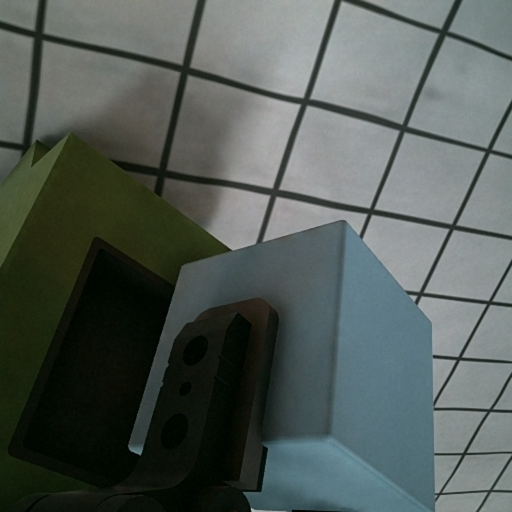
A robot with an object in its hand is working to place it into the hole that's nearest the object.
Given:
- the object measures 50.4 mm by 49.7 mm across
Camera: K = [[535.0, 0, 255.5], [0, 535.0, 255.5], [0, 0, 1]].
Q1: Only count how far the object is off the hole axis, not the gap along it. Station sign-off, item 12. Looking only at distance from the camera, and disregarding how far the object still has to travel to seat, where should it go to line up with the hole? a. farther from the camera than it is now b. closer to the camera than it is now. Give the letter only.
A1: b
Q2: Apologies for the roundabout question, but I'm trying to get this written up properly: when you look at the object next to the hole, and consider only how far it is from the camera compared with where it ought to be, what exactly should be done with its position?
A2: Move it closer to the camera
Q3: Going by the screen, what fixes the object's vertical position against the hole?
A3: Bring it higher
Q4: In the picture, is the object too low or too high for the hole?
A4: It's too low in the picture.
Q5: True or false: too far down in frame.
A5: True
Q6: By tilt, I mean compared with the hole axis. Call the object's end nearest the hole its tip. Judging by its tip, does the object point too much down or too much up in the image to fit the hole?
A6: up
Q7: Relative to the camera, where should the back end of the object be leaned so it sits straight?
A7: Toward the camera
